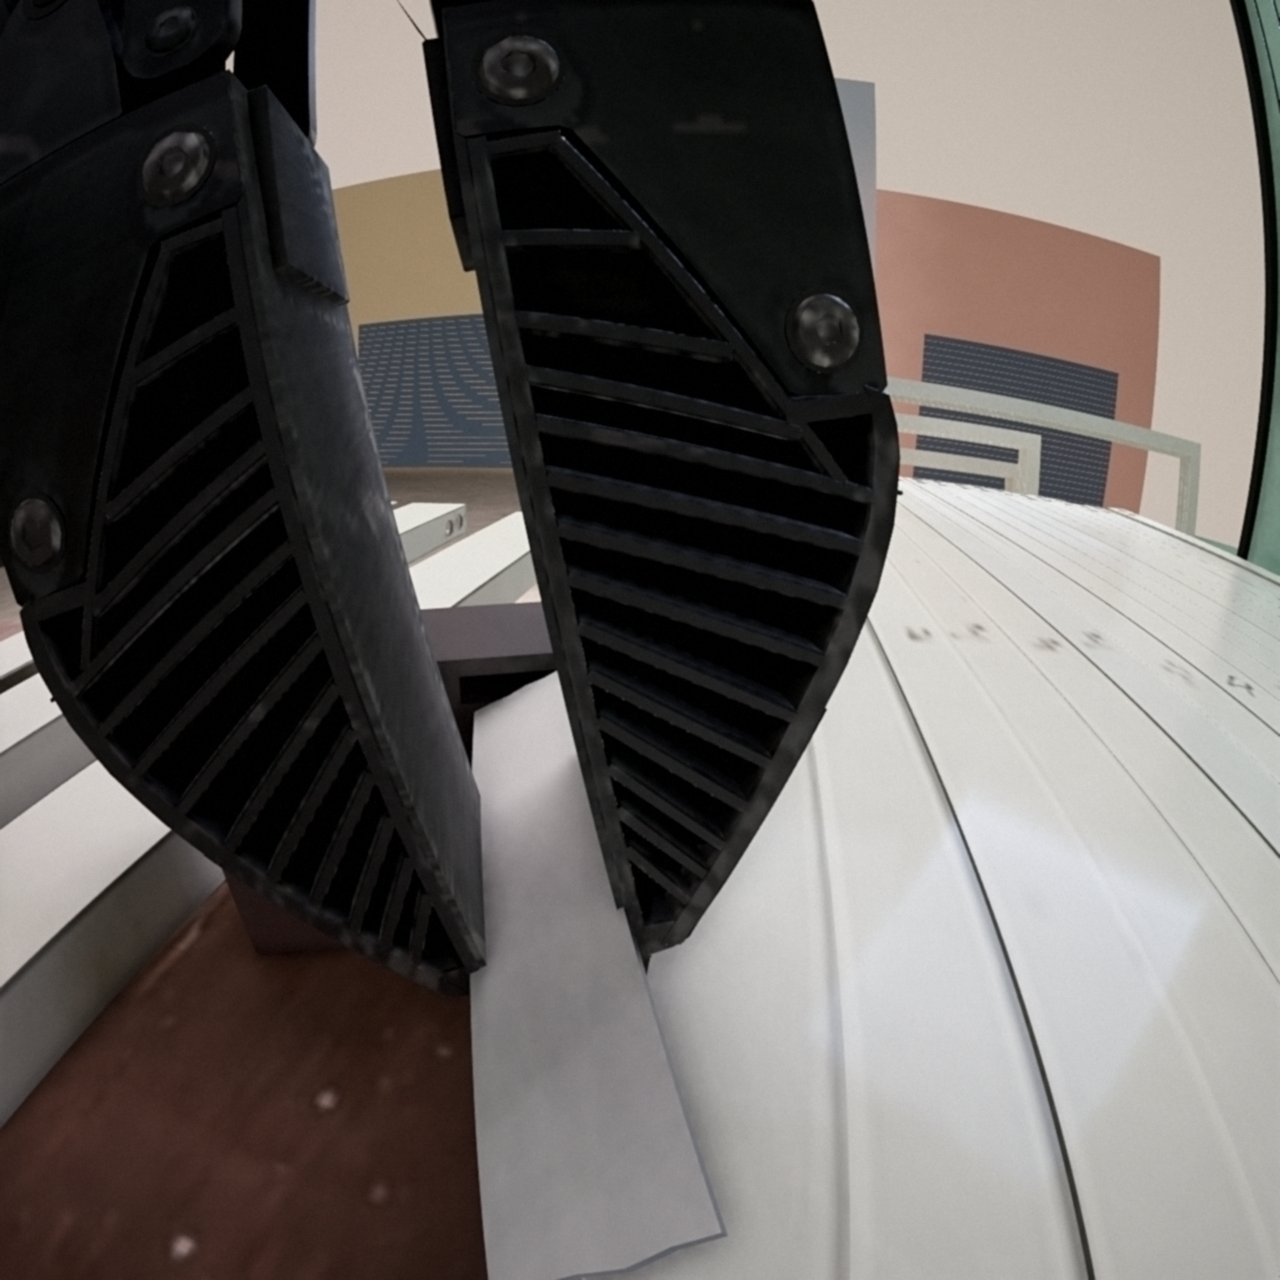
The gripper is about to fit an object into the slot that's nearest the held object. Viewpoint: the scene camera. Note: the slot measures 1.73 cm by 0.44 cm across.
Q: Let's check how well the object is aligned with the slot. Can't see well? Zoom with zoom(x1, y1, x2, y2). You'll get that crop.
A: zoom(380, 590, 730, 940)
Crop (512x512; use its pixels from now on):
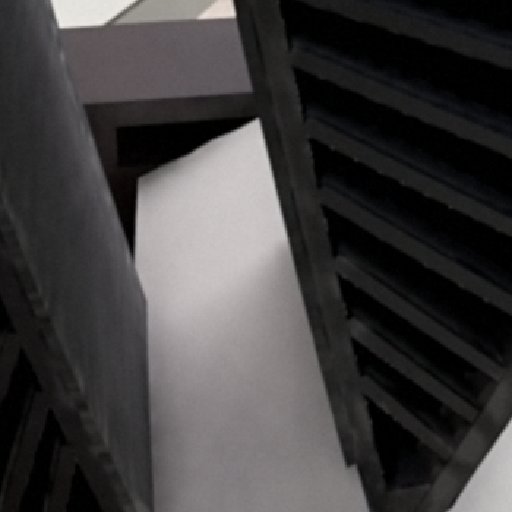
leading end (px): (203, 150)
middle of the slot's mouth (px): (203, 140)
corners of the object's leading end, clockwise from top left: (138, 177), (264, 113), (269, 123), (144, 186)
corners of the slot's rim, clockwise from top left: (114, 126), (289, 113), (289, 153), (118, 167)
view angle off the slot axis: 26°
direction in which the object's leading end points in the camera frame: [-0.20, -0.35, 0.92]
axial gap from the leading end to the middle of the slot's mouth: 2 mm
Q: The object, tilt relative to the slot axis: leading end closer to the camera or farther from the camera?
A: farther
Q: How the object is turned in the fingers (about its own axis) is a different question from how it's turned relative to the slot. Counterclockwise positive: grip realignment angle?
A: -14°
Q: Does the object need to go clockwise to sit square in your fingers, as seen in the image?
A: Yes
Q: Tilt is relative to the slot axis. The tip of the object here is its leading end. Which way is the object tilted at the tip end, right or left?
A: Right
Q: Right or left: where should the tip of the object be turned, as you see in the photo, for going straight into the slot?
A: left
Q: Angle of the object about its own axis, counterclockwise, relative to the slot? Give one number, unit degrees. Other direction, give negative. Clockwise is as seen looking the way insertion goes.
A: 26
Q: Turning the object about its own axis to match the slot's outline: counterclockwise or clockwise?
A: clockwise
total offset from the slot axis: 0 mm
